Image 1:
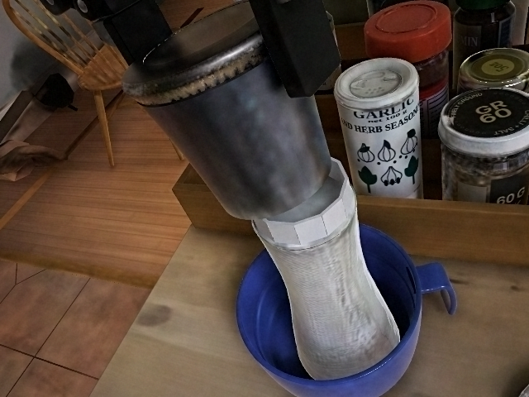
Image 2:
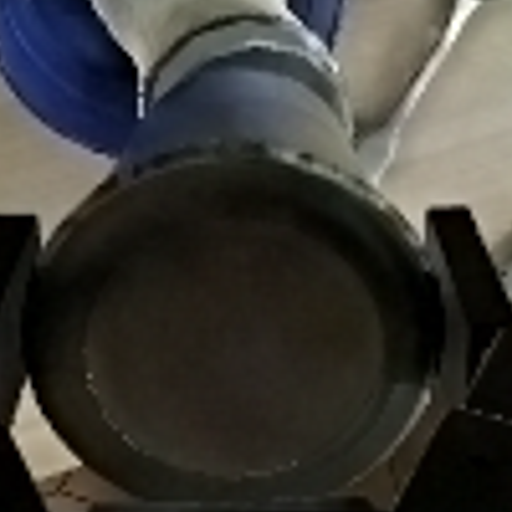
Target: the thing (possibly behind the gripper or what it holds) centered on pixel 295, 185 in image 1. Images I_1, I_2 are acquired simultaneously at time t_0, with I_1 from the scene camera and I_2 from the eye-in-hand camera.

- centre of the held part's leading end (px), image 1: (275, 179)
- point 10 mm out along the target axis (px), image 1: (289, 168)
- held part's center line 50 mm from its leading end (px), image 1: (220, 68)
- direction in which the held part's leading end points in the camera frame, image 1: [0.39, 0.74, 0.54]
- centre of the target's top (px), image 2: (254, 136)
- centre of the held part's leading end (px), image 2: (239, 176)
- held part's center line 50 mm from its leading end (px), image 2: (236, 305)
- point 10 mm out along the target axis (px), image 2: (263, 156)
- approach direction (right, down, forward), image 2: [-0.22, -0.34, 0.91]
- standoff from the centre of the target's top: 7.6 mm
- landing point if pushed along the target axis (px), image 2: (234, 161)
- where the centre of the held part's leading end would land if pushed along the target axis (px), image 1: (280, 192)

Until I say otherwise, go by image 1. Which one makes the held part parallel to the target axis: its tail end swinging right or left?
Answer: right

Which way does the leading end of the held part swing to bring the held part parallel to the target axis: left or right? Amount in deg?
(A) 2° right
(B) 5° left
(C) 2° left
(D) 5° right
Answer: B

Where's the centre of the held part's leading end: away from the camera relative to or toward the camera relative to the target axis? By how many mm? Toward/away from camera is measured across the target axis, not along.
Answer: toward, 0.7 mm

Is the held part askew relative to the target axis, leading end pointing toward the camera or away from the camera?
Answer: toward
